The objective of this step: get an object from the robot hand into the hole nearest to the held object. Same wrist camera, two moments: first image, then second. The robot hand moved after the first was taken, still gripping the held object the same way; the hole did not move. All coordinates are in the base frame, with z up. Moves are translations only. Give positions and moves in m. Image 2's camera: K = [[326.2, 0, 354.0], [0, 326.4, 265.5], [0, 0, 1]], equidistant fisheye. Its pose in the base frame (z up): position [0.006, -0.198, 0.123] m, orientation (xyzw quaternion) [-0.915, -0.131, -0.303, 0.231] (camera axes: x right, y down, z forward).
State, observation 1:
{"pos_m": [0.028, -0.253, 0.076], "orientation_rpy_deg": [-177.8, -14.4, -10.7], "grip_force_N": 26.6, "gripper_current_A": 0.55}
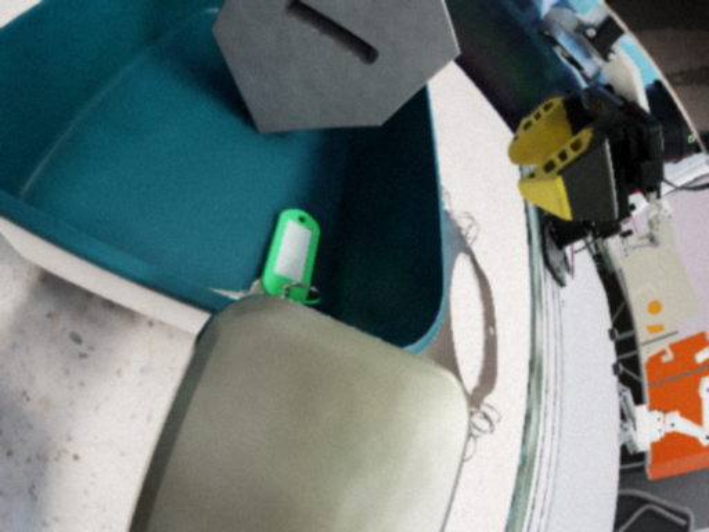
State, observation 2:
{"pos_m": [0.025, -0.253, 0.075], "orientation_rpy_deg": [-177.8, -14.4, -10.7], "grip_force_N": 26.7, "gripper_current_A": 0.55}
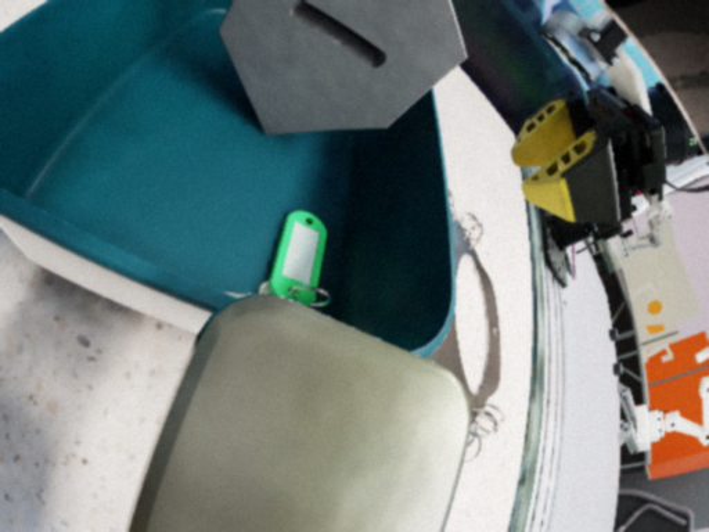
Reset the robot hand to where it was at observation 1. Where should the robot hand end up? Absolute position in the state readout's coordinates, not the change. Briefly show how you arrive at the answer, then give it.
Now at [0.025, -0.253, 0.075]
Move by [0.003, 0.000, 0.001]
x: 0.025 + 0.003 = 0.028
y: -0.253 + 0.000 = -0.253
z: 0.075 + 0.001 = 0.076
=> [0.028, -0.253, 0.076]
